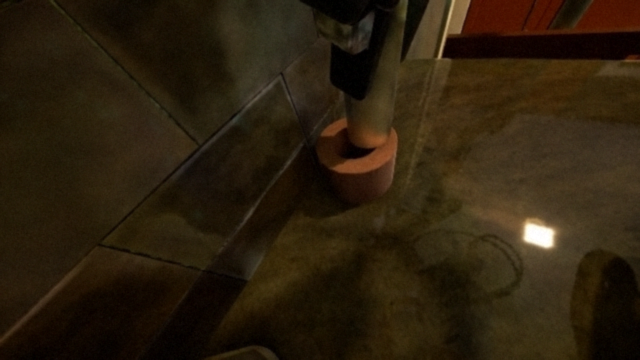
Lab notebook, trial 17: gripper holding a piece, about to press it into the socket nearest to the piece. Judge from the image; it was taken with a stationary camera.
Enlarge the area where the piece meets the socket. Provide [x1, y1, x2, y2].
[330, 80, 450, 200]
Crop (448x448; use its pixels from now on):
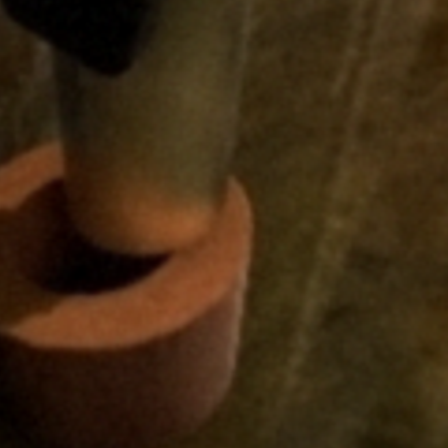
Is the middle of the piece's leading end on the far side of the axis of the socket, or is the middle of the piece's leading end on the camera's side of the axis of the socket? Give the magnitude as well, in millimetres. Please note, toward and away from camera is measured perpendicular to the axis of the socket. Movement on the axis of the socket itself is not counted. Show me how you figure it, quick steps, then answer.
Lower end at (145, 201), socket at (90, 228)
Gap along the axis ≈ 1.4 mm
Pushed straight in, it lands at (145, 206)
Its miss has a component of 14.7 px away from the camera
Scale that way ≈ 3.66 px/mm
Offset = 14.7 / 3.66 = 4.0 mm
Final answer: far side, 4.0 mm
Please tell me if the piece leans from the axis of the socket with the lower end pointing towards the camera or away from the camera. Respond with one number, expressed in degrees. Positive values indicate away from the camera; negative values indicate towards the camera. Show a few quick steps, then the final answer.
Lower end at (145, 201)
20 mm back along its center line: (145, 112)
If it were straight, that would be at (142, 111)
The difference has a component of 1.0 px towards the camera
At about 3.72 px/mm, that's 1.0 / 3.72 = 0.3 mm
Its rear end leans asin(0.3 / 20) = 1° that way, so its lower end points away from the camera
Final answer: +1
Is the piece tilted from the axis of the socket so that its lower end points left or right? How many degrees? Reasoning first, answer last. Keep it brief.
Lower end at (145, 201)
20 mm back along its center line: (145, 112)
If it were straight, that would be at (142, 111)
The difference has a component of 3.3 px right
At about 6.19 px/mm, that's 3.3 / 6.19 = 0.5 mm
Its rear end leans asin(0.5 / 20) = 1° that way, so its lower end points left
Final answer: left, 1°
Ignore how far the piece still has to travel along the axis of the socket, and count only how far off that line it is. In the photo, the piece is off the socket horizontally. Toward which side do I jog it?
The left side
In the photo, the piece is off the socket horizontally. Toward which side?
The right side
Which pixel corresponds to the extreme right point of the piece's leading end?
(225, 192)
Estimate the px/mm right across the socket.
5.3
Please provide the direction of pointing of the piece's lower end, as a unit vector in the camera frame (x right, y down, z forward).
[0.21, 0.55, 0.81]
